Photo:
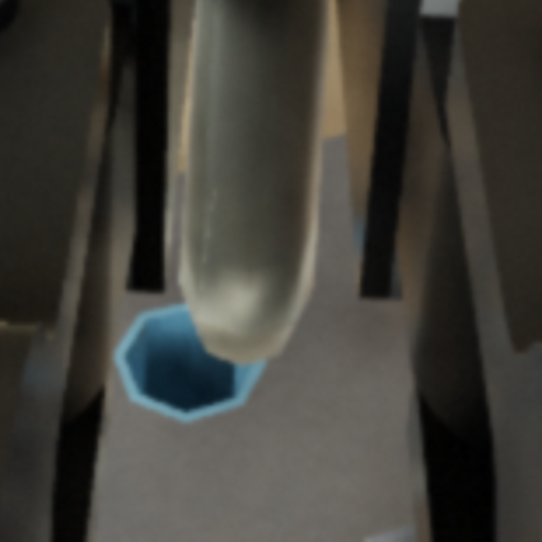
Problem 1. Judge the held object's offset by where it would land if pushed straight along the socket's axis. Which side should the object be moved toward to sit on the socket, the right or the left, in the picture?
left

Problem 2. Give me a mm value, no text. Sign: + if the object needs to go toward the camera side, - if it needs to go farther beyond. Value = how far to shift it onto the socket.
-5

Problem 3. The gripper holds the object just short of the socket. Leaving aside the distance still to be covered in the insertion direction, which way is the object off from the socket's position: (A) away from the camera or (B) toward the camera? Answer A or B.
B

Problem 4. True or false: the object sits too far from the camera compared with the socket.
False
